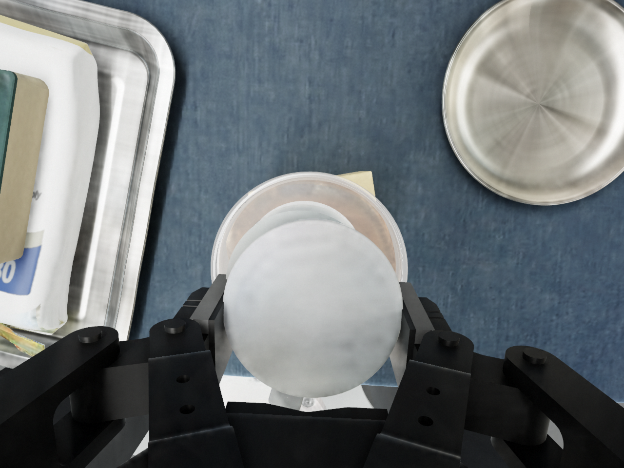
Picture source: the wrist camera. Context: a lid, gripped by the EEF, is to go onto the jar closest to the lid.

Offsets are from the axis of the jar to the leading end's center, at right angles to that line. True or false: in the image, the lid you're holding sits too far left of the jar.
False
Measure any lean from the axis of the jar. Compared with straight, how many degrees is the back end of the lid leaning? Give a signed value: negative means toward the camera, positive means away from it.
-4.0°
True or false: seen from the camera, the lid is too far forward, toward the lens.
False
